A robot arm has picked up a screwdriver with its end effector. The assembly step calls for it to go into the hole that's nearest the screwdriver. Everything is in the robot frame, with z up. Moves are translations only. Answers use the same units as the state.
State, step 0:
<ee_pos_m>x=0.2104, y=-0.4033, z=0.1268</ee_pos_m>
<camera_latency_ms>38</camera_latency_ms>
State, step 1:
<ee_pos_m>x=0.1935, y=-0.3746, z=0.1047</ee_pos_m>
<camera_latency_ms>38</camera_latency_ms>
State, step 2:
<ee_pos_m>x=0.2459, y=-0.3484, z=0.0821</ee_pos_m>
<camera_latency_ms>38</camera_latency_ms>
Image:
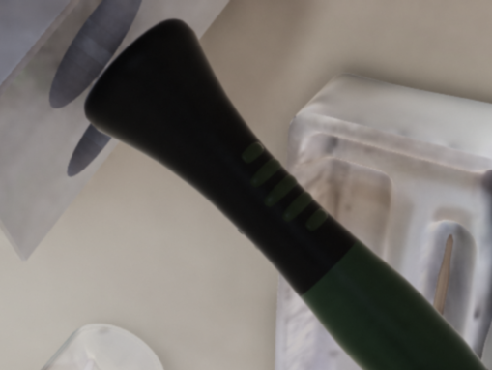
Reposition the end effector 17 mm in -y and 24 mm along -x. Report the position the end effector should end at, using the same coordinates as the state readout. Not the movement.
x=0.2219, y=-0.3654, z=0.0821
